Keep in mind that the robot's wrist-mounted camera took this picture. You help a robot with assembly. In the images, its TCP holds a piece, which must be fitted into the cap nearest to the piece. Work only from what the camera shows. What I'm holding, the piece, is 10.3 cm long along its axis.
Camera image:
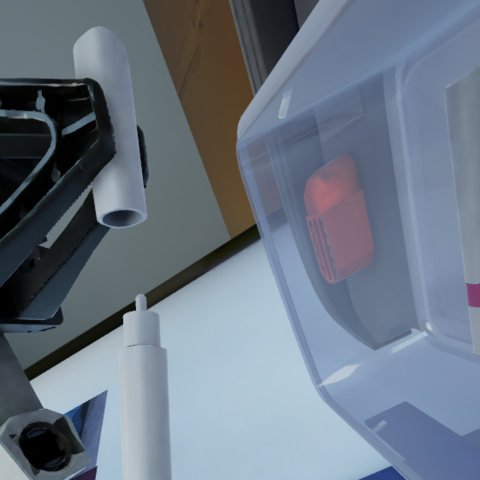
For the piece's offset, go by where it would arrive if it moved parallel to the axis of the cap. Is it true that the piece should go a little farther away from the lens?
Yes

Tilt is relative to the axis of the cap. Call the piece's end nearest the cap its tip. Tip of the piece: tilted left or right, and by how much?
Right by 5.2°

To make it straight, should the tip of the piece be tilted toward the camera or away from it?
The tip should be tilted 12.5° toward the camera.

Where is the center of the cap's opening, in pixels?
(122, 218)

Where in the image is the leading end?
(140, 294)

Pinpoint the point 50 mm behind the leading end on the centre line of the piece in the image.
(147, 471)

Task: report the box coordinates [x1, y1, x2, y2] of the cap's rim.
[102, 209, 142, 226]

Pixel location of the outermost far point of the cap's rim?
(123, 226)

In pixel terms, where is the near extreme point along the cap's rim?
(120, 209)

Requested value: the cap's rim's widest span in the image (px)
40 px

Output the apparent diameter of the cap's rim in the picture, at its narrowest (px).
16 px

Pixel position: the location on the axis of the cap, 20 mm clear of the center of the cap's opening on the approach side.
(132, 295)

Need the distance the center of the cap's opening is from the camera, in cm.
10.6 cm

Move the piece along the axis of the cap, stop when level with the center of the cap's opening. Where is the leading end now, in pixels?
(130, 210)

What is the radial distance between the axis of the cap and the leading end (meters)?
0.0051 m

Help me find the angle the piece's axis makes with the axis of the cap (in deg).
13.5 deg
